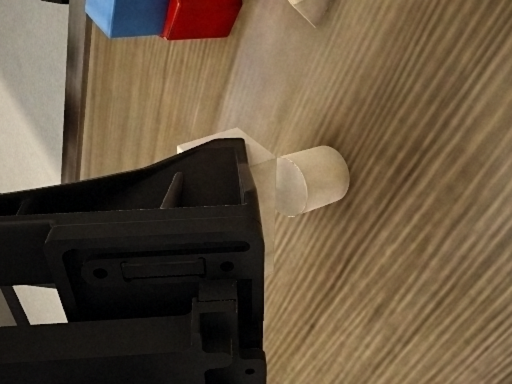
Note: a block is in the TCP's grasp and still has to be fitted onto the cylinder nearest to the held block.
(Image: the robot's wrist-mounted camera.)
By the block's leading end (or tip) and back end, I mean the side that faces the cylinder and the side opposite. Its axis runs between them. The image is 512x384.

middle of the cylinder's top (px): [284, 187]
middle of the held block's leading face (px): [256, 202]
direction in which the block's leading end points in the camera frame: [0.84, -0.32, 0.44]
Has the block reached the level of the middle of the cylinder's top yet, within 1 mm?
no
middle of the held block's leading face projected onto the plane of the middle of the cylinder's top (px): [289, 191]
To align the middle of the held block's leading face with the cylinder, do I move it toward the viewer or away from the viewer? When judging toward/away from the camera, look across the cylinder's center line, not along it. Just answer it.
away
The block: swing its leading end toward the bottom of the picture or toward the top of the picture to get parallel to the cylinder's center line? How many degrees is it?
3° down
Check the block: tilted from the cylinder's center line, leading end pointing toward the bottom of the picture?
no
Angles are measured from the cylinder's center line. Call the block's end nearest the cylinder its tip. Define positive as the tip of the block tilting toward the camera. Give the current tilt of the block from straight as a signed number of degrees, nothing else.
12
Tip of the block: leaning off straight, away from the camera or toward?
Toward
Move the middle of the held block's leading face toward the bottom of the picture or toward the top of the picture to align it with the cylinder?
up
